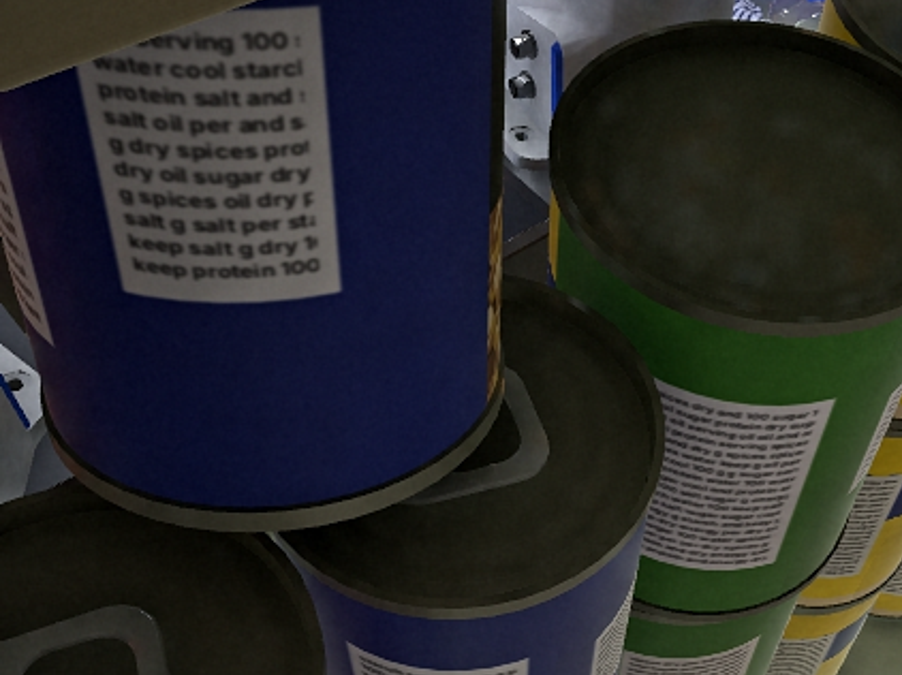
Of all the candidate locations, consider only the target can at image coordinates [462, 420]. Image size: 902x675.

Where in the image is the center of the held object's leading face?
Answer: (285, 377)
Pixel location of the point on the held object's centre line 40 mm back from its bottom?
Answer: (249, 68)
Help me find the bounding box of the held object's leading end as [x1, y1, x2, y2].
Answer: [44, 261, 504, 532]
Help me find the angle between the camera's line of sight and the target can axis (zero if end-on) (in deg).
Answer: 36 degrees
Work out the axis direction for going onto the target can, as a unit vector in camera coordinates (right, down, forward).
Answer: [-0.13, 0.61, 0.78]
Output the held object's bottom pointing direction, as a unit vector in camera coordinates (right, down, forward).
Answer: [-0.11, 0.78, 0.61]
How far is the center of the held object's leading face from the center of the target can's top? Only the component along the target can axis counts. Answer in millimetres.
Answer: 6.5 mm
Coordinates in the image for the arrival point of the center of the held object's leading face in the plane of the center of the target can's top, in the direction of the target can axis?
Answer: (292, 409)
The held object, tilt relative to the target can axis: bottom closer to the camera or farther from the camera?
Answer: closer
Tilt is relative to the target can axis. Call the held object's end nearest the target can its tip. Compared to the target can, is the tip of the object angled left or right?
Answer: Left.
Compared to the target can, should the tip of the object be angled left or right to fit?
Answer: Right.
